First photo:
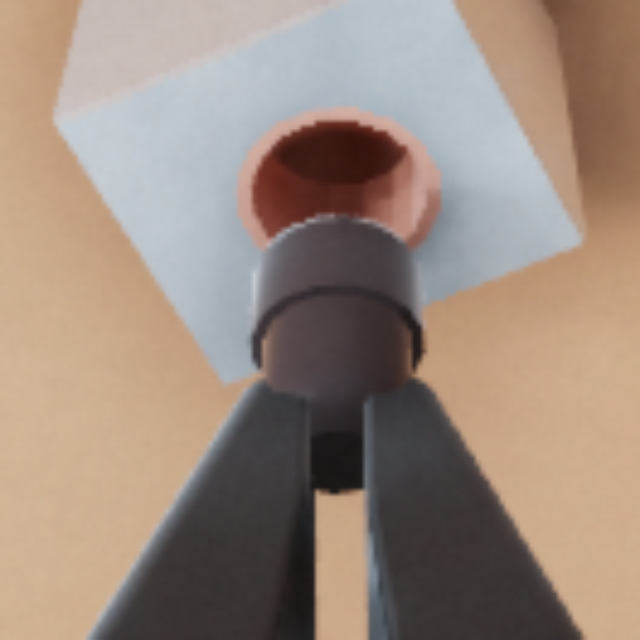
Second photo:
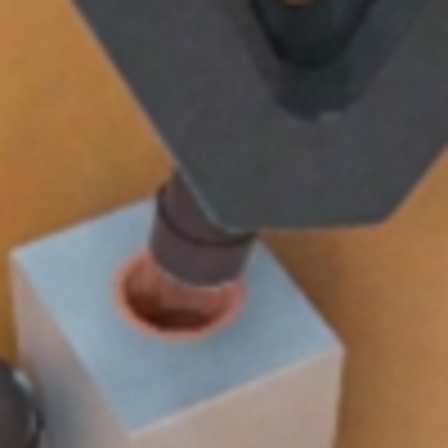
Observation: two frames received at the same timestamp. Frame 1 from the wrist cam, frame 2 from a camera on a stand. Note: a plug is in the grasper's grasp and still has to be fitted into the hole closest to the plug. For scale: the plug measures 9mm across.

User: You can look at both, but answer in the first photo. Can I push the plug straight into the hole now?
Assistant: Not yet. Tilt the plug's rear end 9.6 deg to the near side, pivoting on its leading end. Shift the plug 1.6 mm to the near side. Then guide it straight in.
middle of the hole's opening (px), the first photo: (338, 194)
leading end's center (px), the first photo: (338, 265)
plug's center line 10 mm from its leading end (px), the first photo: (337, 413)
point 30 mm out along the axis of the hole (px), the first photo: (328, 607)
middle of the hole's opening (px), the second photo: (178, 289)
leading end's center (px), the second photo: (198, 255)
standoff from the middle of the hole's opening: 4.2 mm
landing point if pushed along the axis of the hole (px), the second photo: (197, 288)
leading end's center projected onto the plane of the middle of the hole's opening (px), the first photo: (339, 218)
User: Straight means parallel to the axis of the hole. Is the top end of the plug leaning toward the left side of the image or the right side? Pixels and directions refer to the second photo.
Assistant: Right side
